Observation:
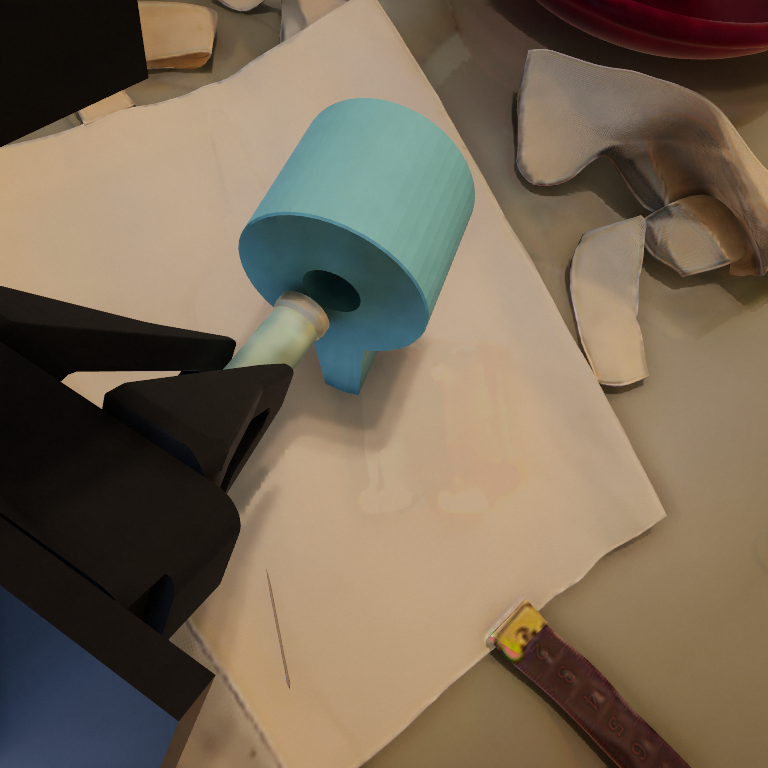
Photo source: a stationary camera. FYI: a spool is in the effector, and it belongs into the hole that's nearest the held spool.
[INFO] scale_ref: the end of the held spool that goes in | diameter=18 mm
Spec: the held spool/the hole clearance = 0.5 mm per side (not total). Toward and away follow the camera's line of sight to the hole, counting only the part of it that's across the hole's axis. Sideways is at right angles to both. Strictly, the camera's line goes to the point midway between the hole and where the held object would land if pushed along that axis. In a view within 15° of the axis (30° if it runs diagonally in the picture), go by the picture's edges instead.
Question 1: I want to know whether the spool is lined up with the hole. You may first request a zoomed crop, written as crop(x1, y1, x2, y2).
crop(220, 230, 400, 410)
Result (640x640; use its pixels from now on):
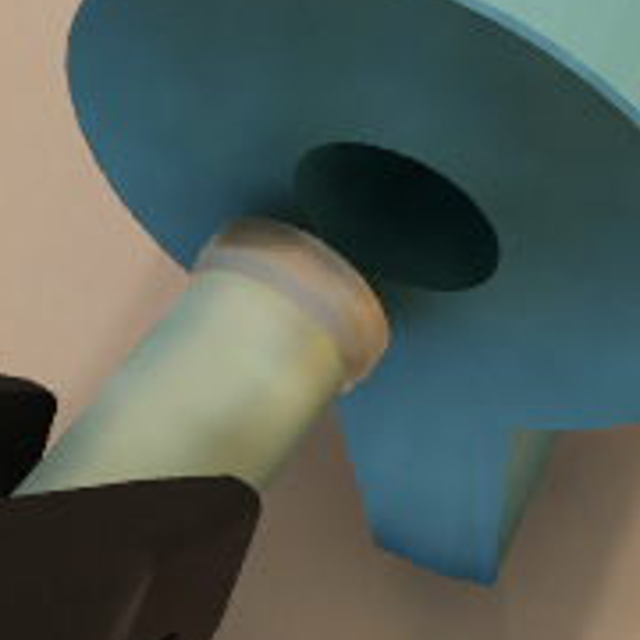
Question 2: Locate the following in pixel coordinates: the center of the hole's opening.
(395,219)
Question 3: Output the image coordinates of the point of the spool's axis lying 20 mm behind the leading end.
(178,446)
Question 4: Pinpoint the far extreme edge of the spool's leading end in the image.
(288,325)
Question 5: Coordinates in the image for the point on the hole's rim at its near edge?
(425,164)
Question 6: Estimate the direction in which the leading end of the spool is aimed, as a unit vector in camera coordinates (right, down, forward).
[0.49, -0.75, 0.44]
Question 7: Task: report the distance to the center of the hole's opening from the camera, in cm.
17.5 cm
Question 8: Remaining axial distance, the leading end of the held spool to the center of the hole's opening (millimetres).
2.7 mm
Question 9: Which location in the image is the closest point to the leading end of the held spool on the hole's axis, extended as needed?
(383,244)
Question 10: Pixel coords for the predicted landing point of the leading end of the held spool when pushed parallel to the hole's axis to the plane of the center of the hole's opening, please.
(320,260)
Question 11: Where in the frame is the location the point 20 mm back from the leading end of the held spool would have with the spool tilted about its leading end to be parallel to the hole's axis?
(212,465)
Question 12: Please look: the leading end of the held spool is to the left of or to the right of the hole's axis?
left
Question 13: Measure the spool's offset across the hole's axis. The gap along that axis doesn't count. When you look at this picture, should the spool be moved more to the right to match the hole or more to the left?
right
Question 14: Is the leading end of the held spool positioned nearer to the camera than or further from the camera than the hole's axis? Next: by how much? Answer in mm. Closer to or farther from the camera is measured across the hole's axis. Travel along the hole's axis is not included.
further, 12.2 mm
